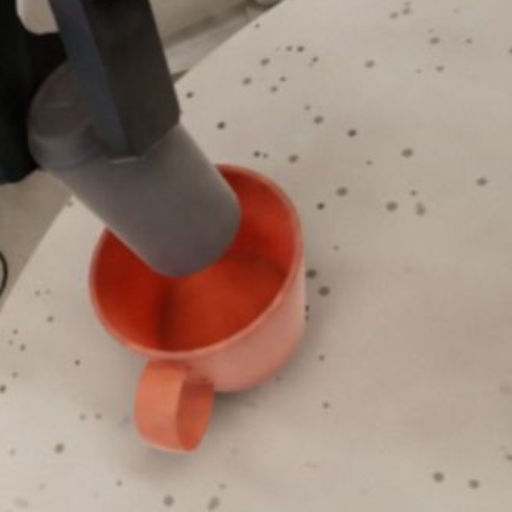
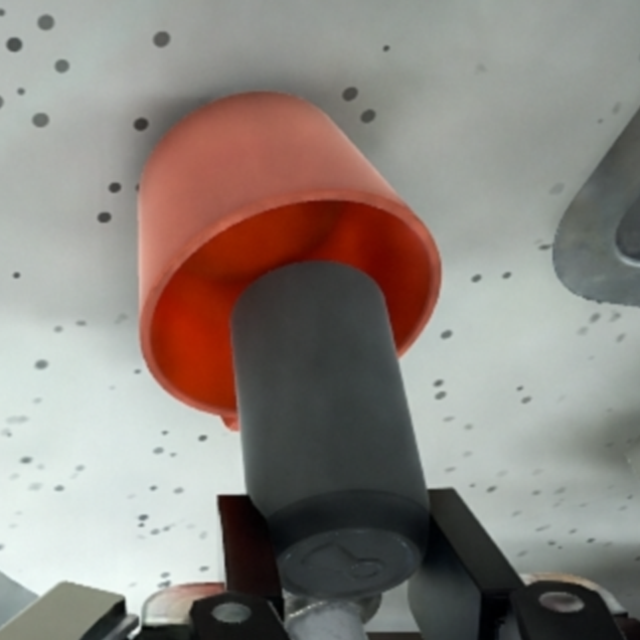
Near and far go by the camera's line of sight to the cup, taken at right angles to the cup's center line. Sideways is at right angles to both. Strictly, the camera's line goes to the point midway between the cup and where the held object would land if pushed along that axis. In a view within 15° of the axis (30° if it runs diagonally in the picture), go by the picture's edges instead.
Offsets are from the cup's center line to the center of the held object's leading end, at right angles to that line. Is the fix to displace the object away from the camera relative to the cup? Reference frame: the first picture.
No
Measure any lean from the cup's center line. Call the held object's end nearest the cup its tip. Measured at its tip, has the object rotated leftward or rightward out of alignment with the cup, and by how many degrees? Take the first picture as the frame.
Rightward, 8°
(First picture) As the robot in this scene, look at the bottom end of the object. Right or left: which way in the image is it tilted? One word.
right
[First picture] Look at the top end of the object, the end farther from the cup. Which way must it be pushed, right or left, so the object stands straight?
Right
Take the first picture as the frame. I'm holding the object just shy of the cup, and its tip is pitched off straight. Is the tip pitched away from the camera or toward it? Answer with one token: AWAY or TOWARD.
TOWARD
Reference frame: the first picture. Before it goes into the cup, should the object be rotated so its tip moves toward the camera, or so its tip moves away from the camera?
It should be rotated so its tip moves away from the camera.
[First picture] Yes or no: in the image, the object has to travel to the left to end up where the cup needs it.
Yes
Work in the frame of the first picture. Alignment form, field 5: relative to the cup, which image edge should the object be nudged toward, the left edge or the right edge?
Left edge
